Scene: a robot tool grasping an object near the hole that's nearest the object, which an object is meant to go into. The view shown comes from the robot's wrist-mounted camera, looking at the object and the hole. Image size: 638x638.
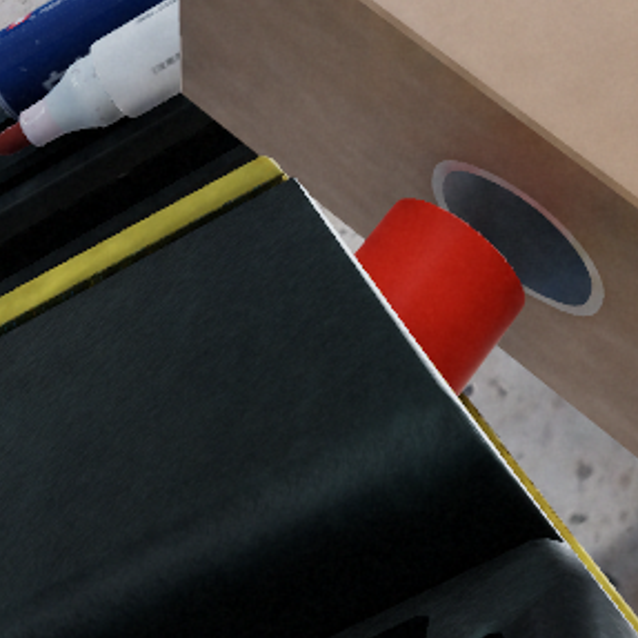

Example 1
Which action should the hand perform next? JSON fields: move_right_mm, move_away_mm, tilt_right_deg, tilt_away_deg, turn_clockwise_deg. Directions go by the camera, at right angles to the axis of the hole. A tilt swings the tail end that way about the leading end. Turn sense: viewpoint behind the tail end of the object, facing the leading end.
{"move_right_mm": 3.3, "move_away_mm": 2.8, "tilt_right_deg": -1, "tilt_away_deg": 1, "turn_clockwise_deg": 0}
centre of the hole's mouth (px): (515, 238)
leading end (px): (458, 254)
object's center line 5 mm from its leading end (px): (428, 294)
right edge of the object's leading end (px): (523, 307)

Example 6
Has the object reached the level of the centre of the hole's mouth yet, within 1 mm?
no
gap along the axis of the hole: 6.1 mm
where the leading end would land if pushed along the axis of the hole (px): (495, 208)
